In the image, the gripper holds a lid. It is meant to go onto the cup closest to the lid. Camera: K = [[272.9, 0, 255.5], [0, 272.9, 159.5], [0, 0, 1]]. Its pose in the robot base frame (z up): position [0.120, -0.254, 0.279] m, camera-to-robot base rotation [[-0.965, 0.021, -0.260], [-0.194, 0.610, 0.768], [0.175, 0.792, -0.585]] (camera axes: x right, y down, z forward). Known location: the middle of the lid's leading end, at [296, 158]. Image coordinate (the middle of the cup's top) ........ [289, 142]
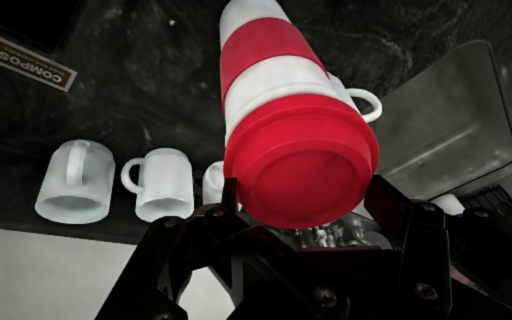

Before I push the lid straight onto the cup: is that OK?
No. Swing the lid's rear end 4° to the right and 14° away from the viewer, pivoting on its leading end. Shift the lid 1.0 mm to the left and 2.1 mm away from the viewer. Then slide it straight on.
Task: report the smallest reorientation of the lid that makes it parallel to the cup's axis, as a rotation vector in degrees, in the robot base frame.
[-10, -10, 0]
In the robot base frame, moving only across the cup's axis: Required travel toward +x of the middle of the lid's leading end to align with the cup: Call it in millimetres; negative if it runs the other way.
-0.1
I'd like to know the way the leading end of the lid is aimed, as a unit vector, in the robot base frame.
[-0.17, 0.18, -0.97]
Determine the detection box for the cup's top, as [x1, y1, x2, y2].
[226, 90, 353, 177]
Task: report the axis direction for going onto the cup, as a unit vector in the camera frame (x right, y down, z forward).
[-0.17, -0.79, 0.58]
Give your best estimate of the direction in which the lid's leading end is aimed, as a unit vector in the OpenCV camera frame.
[-0.04, -0.66, 0.75]
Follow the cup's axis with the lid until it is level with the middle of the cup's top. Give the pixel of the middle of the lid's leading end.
[290, 139]
